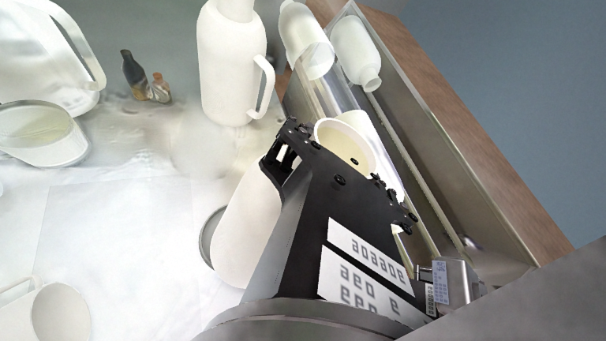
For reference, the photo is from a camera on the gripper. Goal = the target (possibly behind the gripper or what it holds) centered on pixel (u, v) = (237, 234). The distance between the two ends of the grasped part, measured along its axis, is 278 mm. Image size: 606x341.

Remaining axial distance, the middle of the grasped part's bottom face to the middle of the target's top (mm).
Hard to tell from nearly end-on: probably 0 to 37 mm. A side view would settle it.
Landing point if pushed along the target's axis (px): [249, 246]
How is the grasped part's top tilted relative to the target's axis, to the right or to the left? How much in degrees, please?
7° right
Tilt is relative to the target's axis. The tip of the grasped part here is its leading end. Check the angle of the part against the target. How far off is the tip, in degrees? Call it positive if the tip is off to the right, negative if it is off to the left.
-7°
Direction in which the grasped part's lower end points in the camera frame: [-0.46, 0.55, 0.69]
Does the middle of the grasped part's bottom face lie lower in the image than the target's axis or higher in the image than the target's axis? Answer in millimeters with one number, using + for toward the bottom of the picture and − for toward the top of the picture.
20.7
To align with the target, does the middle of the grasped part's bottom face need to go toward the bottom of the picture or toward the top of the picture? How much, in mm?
20.7 mm up
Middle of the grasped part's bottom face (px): [250, 245]
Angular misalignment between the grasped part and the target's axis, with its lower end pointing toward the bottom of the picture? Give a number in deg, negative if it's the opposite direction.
9
